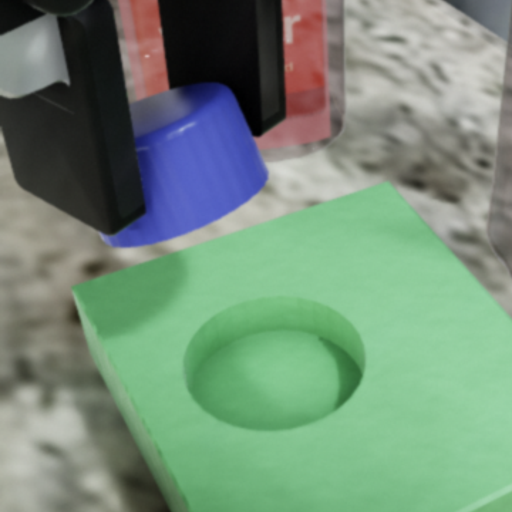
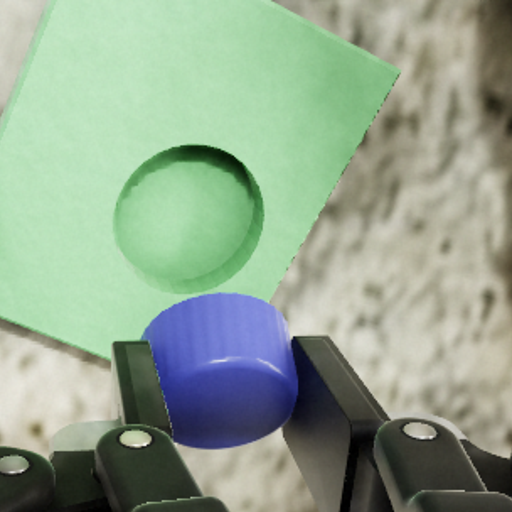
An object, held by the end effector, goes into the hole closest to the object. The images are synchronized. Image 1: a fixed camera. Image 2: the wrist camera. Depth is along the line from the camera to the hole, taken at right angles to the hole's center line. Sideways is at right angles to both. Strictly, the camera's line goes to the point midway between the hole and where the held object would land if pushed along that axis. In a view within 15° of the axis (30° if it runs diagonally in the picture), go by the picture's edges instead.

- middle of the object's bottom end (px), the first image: (186, 203)
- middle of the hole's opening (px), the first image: (275, 359)
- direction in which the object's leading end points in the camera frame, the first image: [0.29, 0.83, 0.48]
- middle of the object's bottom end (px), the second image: (213, 345)
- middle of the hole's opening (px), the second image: (188, 222)
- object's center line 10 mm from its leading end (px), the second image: (219, 383)
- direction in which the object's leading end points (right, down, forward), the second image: [-0.03, -0.80, 0.59]
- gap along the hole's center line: 0.0305 m
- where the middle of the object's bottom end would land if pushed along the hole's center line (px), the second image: (188, 292)
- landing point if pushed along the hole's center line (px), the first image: (206, 324)
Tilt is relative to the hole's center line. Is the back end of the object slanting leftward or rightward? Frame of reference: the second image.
It slants leftward.
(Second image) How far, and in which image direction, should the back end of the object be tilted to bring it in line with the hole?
14° to the right
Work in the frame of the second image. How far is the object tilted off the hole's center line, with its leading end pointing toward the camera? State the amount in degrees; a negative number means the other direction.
+22
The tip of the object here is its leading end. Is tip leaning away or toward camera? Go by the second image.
toward
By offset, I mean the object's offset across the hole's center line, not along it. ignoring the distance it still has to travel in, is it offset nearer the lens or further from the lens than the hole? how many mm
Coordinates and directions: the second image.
further from the lens, 15.1 mm
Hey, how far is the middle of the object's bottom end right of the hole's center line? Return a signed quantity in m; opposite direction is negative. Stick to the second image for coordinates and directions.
-0.0077
